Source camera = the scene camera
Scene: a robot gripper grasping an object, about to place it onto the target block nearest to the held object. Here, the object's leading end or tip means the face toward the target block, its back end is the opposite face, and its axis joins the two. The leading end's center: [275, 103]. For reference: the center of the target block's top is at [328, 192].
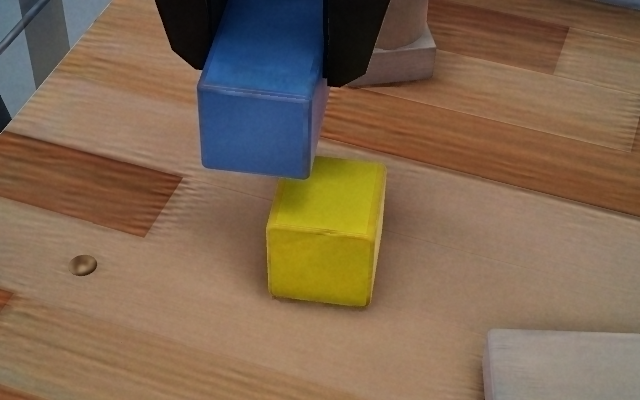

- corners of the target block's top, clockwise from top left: [285, 149], [387, 161], [374, 239], [265, 225]
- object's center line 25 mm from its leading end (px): [274, 32]
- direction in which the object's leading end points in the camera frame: [-0.02, 0.71, 0.70]
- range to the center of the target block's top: 32.1 cm
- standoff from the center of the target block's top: 12.1 mm
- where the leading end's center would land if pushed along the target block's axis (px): [275, 136]
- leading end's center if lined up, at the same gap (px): [328, 160]

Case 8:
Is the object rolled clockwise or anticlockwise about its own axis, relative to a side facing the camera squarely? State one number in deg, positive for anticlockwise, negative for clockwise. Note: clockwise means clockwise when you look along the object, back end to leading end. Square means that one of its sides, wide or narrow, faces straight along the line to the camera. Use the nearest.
-10.5

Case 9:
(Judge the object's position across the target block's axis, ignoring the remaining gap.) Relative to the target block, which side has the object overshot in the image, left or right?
Left

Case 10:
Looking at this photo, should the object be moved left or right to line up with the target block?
It should be moved right.

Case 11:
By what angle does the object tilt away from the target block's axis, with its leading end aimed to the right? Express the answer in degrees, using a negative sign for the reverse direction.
-0.5

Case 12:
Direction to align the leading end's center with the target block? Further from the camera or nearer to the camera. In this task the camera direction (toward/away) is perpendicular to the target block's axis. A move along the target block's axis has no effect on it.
nearer

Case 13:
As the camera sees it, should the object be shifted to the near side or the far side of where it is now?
the near side

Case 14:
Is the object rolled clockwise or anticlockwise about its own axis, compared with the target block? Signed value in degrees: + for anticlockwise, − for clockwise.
0.2
